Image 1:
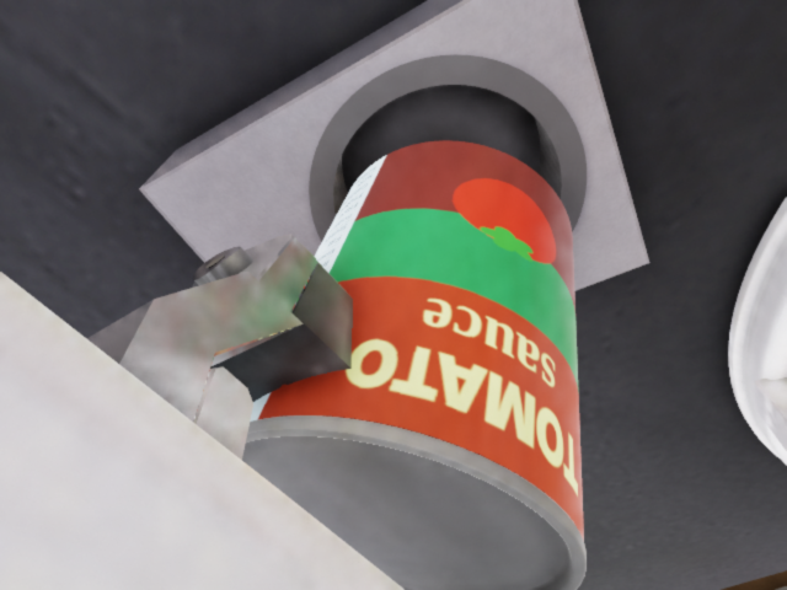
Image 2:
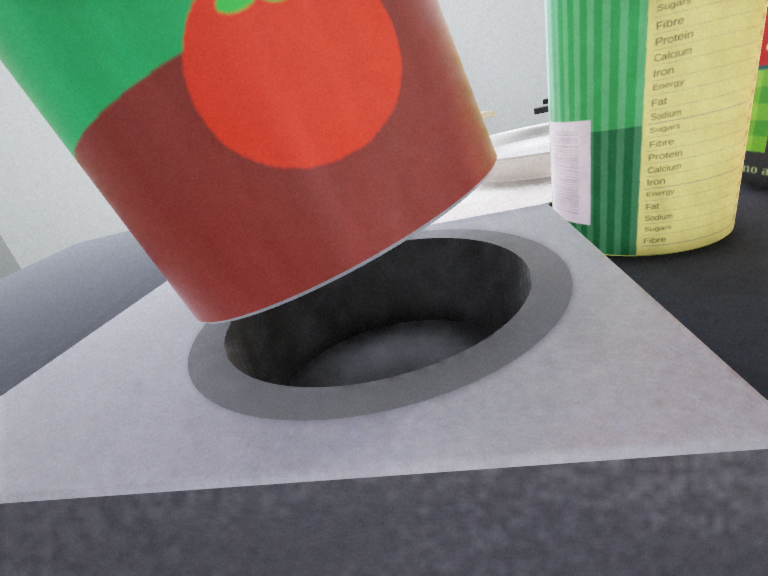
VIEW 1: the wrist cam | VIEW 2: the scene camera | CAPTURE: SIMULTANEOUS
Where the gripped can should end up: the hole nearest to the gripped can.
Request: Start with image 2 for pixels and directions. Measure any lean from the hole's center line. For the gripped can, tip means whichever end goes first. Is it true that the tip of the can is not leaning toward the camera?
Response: No
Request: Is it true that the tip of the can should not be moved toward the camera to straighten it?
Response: Yes
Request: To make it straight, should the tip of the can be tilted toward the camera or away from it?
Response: The tip should be tilted 3° away from the camera.
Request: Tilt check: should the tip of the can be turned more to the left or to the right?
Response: left
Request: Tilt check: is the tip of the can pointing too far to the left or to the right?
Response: right
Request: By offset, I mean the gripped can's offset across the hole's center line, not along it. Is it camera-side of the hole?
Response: Yes.
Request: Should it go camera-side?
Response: No.
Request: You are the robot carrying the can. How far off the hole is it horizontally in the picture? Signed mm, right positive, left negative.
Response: -3 mm
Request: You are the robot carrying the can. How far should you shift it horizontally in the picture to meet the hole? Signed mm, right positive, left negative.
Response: +3 mm
